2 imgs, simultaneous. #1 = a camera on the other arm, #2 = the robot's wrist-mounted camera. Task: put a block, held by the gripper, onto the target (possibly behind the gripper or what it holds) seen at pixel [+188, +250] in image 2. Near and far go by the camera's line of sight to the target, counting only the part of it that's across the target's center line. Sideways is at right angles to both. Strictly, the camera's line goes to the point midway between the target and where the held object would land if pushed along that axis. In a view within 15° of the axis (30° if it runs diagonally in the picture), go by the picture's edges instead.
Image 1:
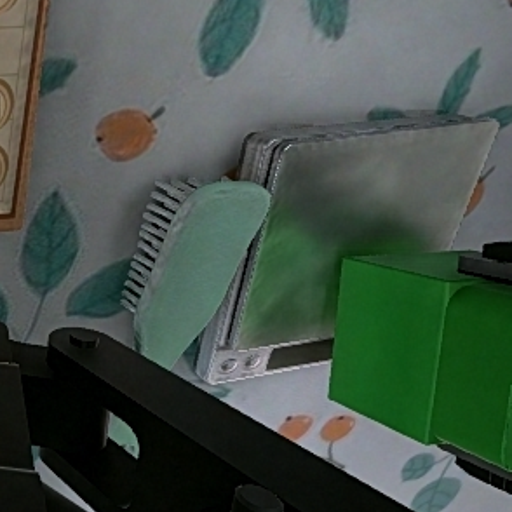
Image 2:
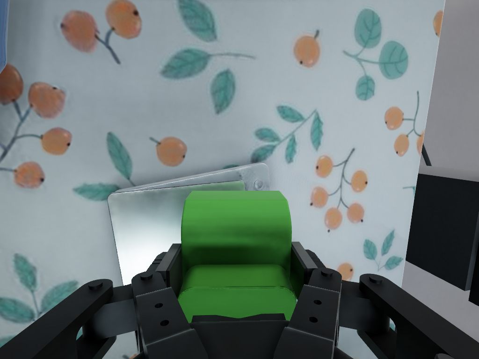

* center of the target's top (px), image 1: (361, 241)
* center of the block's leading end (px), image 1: (397, 324)
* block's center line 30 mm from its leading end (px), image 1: (481, 350)
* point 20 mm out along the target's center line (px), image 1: (409, 263)
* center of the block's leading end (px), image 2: (235, 233)
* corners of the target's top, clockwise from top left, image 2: (105, 193), (245, 176), (254, 295), (129, 327)
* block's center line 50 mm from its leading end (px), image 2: (236, 270)
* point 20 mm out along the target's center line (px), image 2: (190, 263)
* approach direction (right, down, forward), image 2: [-0.27, -0.16, 0.95]
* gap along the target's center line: 14.5 mm
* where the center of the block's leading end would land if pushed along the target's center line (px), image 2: (231, 226)
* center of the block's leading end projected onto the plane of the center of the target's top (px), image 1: (365, 306)
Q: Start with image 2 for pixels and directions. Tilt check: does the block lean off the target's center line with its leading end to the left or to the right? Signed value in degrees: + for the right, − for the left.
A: 14
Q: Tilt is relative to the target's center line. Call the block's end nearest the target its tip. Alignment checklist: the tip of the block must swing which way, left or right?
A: left
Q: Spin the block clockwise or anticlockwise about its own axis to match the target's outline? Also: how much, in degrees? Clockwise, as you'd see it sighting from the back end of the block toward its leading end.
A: anticlockwise, 5 degrees
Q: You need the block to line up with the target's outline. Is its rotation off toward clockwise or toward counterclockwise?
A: It's off toward clockwise.
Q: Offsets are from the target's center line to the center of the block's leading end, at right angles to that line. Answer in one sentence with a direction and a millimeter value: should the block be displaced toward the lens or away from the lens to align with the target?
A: It should be displaced 3.8 mm away from the lens.
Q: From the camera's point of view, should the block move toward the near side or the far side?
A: Toward the far side.
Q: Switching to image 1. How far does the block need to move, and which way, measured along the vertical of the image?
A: 23.4 mm toward the top
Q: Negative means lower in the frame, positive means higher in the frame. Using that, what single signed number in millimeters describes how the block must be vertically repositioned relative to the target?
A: +23.4 mm
